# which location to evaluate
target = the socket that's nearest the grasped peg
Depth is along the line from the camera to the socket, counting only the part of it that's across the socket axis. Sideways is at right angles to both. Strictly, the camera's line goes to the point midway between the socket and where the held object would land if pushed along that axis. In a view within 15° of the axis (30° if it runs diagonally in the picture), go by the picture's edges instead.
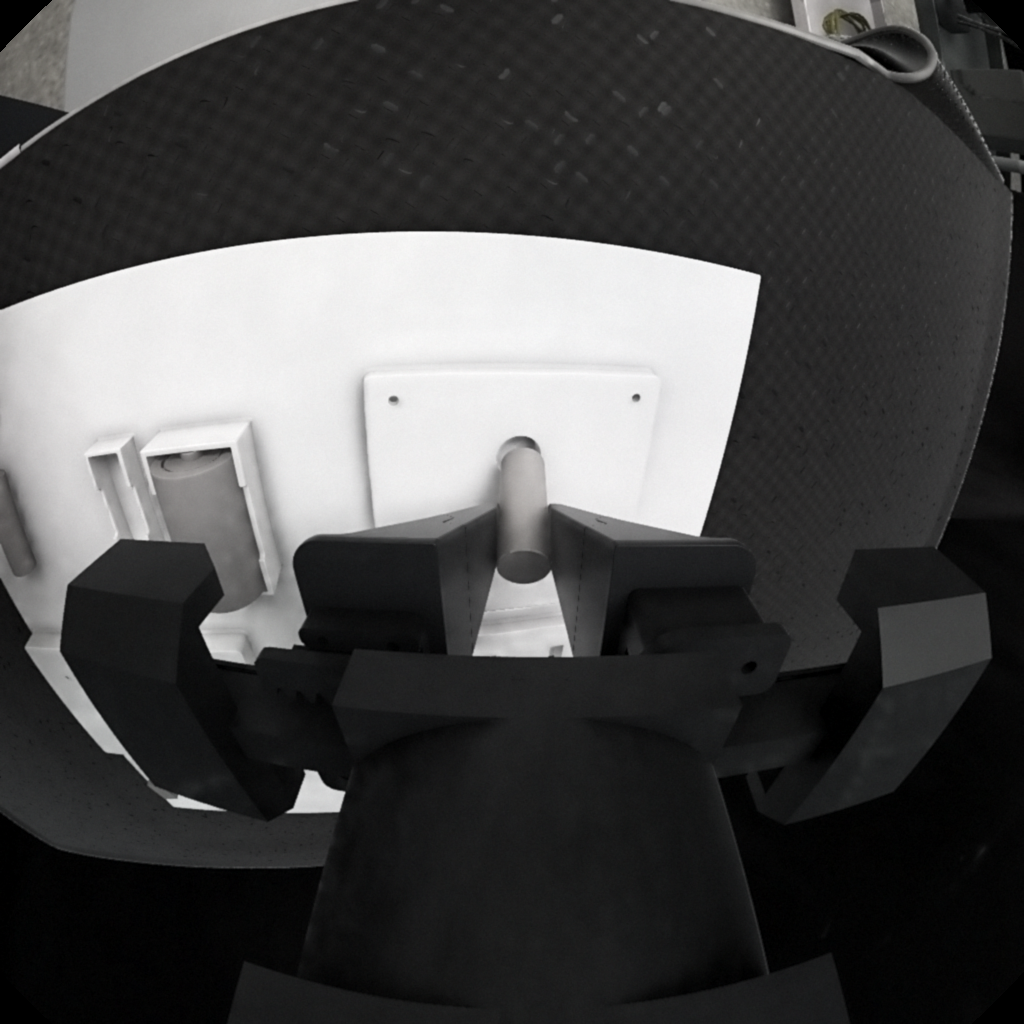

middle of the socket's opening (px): [518, 457]
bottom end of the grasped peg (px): [522, 464]
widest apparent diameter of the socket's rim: 46 px
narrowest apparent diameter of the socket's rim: 40 px
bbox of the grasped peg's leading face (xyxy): [500, 446, 544, 481]
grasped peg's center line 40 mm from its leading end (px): [523, 544]
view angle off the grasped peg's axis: 37°
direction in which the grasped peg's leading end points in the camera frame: [0.01, -0.68, 0.73]
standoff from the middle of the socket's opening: 0.5 cm
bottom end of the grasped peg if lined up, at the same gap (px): [522, 463]
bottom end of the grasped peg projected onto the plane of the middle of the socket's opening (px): [519, 458]
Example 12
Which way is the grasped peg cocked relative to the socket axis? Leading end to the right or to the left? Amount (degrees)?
right, 17°
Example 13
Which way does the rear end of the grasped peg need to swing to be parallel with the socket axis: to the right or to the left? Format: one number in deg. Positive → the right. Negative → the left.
17
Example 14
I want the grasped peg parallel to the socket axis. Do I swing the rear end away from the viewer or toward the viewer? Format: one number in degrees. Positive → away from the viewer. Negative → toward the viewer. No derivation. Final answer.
-4
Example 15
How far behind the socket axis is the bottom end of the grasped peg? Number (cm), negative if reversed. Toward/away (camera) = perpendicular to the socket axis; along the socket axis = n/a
0.1
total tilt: 17°
